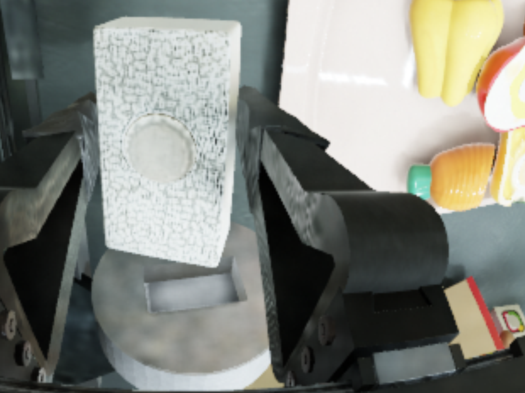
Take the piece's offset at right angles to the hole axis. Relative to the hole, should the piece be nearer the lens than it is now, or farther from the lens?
Farther
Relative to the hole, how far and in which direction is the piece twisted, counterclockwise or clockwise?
It's twisted 25° clockwise.
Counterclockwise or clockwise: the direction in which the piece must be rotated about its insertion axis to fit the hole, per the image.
counterclockwise
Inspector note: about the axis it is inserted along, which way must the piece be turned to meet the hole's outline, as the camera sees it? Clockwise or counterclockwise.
counterclockwise
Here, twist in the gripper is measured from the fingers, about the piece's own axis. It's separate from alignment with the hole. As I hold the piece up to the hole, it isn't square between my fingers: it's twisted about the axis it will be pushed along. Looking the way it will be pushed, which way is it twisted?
Clockwise
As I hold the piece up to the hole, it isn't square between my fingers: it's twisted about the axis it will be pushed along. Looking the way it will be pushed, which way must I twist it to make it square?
Counterclockwise
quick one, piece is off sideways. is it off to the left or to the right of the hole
to the left
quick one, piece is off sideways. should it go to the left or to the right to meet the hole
to the right
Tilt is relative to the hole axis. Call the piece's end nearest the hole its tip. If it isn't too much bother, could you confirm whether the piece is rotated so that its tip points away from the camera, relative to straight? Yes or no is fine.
No
